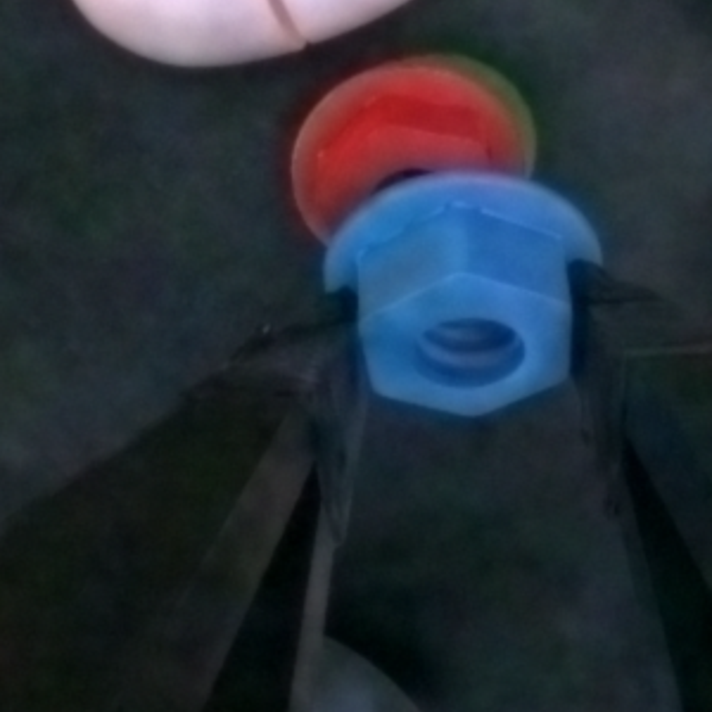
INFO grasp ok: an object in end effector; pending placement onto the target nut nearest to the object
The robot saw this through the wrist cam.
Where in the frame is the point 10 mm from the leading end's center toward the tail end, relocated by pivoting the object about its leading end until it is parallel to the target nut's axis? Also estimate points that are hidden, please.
x=471, y=317

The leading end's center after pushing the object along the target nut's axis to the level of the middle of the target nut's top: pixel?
x=453, y=221

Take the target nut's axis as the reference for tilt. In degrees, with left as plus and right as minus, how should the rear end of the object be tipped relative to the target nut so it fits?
-5°

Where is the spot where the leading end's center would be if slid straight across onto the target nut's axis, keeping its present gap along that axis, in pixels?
x=420, y=262

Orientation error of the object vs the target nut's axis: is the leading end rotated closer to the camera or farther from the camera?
Closer

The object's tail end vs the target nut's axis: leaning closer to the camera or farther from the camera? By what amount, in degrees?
14° farther

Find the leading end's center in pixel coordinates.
x=462, y=270

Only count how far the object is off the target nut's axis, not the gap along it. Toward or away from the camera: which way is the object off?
Away from the camera

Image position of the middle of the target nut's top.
x=414, y=213
